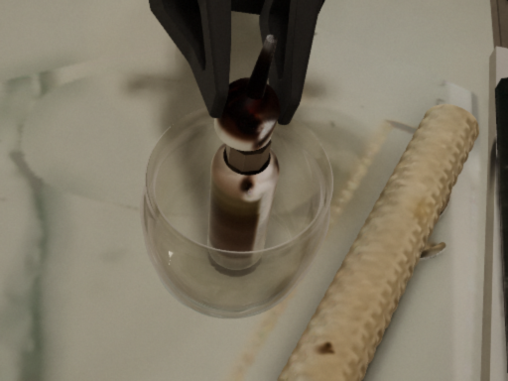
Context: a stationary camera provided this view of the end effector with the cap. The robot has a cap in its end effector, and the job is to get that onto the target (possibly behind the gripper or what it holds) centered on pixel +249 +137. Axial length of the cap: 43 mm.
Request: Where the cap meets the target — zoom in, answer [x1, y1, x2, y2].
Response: [190, 0, 380, 190]
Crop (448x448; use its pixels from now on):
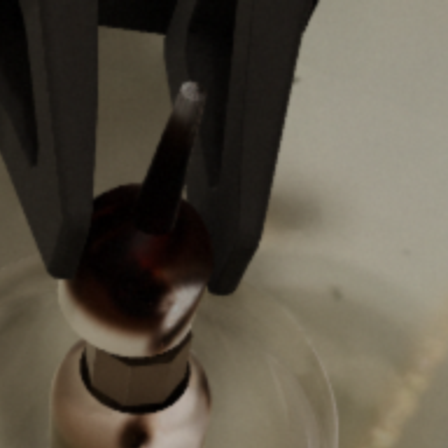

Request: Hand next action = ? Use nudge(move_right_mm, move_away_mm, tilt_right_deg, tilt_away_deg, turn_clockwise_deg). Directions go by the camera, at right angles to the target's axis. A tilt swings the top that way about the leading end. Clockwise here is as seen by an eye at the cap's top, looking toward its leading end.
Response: nudge(2.8, 0.3, -7, -2, 0)
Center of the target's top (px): [140, 325]
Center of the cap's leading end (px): [124, 305]
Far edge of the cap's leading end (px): [131, 254]
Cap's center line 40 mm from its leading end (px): [190, 105]
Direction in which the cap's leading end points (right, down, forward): [-0.22, 0.54, 0.81]
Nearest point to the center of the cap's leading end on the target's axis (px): [143, 307]
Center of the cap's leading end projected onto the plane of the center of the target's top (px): [122, 324]
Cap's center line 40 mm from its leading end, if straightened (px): [151, 105]
